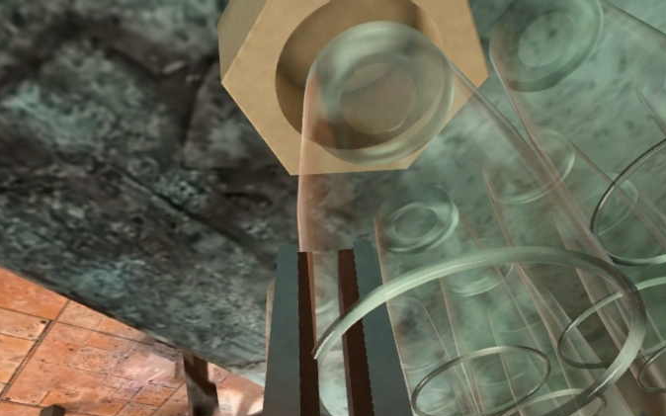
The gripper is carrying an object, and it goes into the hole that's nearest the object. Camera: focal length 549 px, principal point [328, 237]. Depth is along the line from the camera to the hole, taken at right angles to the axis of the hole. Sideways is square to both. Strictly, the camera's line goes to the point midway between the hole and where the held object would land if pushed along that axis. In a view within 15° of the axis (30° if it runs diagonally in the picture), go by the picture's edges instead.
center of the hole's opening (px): [361, 79]
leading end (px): [375, 90]
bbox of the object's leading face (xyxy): [304, 20, 444, 150]
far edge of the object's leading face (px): [396, 144]
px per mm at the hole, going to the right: 3.0
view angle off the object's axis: 30 degrees
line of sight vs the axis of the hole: 33 degrees
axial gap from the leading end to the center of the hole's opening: 13.5 mm
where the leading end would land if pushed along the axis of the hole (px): [366, 69]
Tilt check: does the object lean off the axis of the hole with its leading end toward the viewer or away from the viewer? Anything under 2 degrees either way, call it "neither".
away
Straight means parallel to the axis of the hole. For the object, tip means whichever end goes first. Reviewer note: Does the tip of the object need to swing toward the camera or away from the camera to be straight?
The tip needs to swing 5° toward the camera.
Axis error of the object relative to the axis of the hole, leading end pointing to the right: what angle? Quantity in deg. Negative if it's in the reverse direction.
+1
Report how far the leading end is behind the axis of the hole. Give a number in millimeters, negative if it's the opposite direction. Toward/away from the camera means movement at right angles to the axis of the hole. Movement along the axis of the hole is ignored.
-2.8
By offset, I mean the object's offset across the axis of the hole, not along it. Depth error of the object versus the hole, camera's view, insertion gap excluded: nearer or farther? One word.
nearer
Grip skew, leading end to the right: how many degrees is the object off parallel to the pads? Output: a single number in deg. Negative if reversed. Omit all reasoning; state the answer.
-3
